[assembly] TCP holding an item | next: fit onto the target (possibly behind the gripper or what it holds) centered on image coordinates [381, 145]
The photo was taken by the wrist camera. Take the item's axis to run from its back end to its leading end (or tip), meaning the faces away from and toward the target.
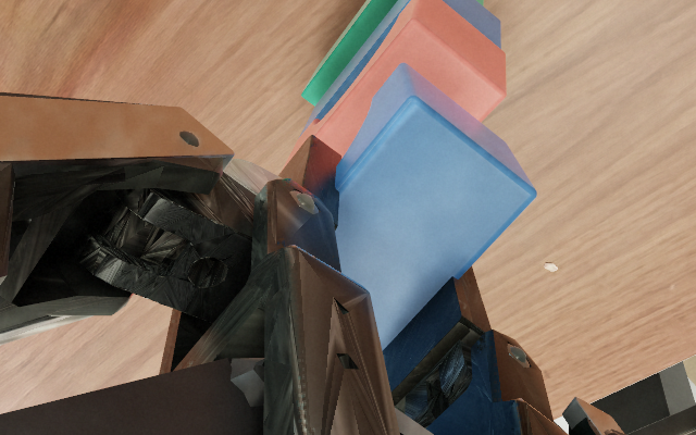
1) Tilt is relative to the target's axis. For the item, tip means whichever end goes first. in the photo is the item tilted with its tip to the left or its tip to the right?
left
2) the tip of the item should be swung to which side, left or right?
right
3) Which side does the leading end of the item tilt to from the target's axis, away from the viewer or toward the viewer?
away
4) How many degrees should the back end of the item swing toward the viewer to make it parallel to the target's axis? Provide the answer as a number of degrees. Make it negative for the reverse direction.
-11
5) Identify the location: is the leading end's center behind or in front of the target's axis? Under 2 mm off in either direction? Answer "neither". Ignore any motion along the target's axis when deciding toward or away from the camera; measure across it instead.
neither
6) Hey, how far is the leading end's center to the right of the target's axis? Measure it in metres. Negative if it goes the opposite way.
0.0005
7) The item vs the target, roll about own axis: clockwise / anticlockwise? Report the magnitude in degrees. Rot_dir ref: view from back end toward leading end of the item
0 deg
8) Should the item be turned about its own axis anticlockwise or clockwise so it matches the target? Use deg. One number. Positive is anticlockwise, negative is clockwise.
0
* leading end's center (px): [365, 209]
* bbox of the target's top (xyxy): [270, 15, 510, 251]
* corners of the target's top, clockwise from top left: [412, 15], [510, 95], [356, 251], [270, 188]
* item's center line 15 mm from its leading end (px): [365, 237]
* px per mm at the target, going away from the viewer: 3.6
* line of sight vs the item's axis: 22 deg
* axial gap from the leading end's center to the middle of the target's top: 0.0299 m
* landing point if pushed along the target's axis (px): [383, 147]
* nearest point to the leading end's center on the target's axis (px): [363, 206]
